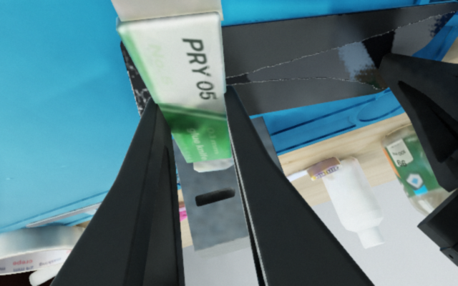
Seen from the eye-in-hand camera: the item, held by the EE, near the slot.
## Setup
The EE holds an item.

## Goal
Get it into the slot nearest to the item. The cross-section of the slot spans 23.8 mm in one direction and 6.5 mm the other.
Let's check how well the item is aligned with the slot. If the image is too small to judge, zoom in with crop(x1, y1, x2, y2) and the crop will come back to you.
crop(140, 80, 320, 260)
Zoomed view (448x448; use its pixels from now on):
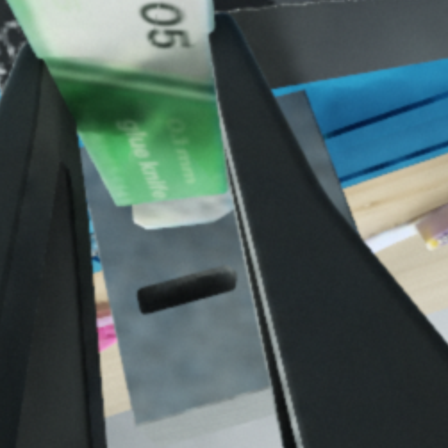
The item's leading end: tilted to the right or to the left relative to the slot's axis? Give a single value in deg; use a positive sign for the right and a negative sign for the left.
0
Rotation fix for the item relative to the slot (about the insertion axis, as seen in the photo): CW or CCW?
CCW
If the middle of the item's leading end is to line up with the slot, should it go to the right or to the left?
left
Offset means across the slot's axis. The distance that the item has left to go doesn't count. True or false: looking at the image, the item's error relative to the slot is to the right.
True
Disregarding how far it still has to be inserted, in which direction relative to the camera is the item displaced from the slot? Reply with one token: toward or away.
away
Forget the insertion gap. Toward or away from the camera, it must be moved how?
Toward the camera
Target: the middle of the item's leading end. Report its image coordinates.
(183, 225)
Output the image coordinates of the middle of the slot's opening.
(188, 288)
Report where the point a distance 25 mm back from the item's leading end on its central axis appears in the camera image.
(170, 176)
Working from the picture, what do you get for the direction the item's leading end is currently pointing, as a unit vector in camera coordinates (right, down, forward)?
[0.04, 0.43, 0.90]
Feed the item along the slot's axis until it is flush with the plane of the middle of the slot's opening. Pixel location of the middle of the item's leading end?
(191, 260)
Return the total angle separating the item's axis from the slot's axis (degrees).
0
